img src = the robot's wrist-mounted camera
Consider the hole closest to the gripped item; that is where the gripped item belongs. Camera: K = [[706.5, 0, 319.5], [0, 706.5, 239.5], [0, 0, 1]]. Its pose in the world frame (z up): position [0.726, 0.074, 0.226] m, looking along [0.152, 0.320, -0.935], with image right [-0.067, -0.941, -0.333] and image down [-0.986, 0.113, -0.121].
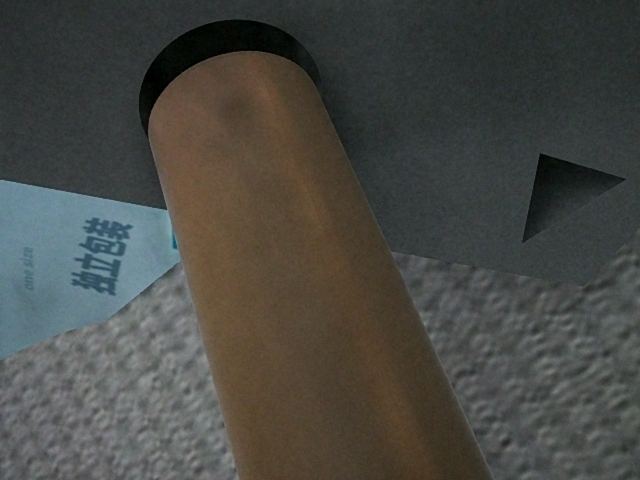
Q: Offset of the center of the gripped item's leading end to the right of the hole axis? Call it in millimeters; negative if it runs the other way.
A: -0.4

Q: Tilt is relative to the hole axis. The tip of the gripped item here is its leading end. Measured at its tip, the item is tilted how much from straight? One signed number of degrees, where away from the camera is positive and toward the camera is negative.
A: -12°

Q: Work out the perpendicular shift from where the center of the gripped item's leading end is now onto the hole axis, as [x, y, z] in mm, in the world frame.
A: [0.1, -0.4, -0.2]

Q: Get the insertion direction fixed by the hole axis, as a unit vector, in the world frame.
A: [0.79, 0.37, -0.48]

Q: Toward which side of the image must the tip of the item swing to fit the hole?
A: Right

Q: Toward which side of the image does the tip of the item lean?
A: Left
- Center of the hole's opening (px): (233, 105)
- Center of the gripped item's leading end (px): (233, 115)
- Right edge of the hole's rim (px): (321, 81)
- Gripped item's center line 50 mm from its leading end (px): (329, 384)
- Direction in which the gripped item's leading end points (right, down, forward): [-0.31, -0.79, 0.52]
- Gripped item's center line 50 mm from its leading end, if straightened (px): (302, 352)
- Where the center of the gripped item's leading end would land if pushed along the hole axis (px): (230, 105)
